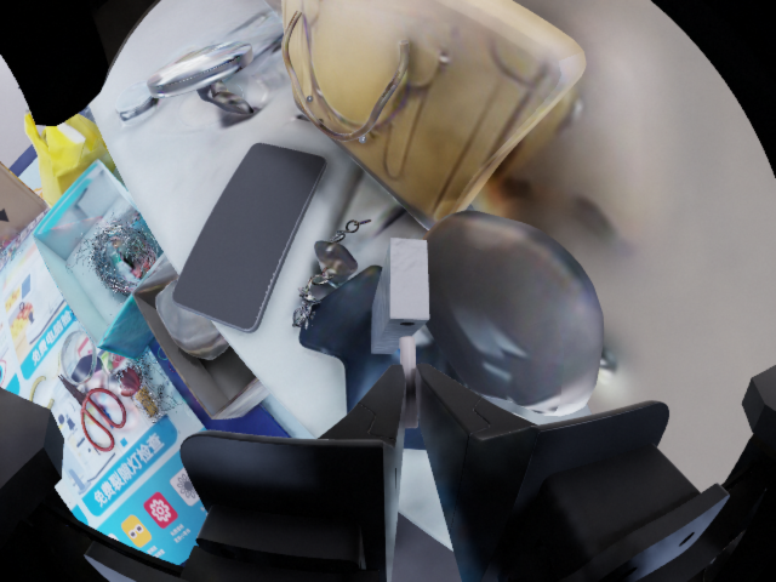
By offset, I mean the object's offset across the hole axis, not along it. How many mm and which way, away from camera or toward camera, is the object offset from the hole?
5.1 mm toward the camera.
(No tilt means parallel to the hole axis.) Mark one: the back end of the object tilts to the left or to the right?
right
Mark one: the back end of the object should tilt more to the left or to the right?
left
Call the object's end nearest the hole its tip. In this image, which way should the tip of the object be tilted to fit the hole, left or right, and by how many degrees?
Right, 2 degrees
